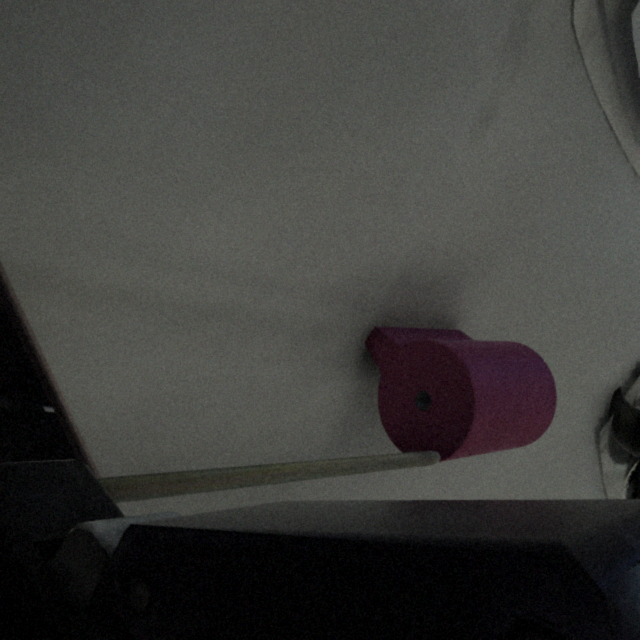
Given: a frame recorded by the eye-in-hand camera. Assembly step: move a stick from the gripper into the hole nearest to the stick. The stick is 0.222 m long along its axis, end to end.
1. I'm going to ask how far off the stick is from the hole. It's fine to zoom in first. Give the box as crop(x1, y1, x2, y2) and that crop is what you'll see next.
crop(290, 370, 510, 590)
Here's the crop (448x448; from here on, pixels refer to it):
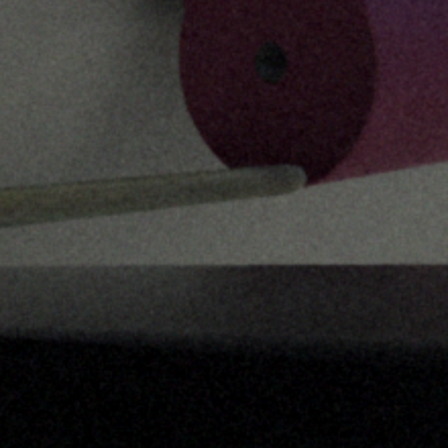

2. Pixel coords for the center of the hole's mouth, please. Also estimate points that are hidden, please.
(270, 62)

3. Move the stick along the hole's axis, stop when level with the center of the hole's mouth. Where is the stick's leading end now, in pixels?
(301, 177)

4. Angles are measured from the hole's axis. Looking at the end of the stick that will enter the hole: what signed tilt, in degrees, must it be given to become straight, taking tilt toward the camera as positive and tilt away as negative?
4.7°

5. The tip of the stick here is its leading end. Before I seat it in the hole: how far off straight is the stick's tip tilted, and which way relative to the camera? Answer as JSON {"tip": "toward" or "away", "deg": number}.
{"tip": "away", "deg": 4.7}

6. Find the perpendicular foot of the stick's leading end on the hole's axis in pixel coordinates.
(267, 62)

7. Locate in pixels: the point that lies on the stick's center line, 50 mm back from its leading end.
(95, 198)

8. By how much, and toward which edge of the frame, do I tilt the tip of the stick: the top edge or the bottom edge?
2.4° toward the top edge

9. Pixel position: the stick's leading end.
(298, 178)

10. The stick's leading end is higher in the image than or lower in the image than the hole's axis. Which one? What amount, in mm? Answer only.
lower, 18.8 mm

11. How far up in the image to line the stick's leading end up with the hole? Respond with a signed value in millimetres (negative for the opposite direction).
18.8

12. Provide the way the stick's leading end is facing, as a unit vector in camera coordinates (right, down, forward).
[0.67, 0.09, 0.74]

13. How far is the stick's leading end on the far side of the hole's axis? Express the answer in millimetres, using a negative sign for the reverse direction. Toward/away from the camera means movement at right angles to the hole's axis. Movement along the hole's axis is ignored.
-2.7

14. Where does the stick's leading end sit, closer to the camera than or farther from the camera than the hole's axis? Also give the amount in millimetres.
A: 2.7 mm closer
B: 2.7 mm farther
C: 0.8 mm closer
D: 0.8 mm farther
A
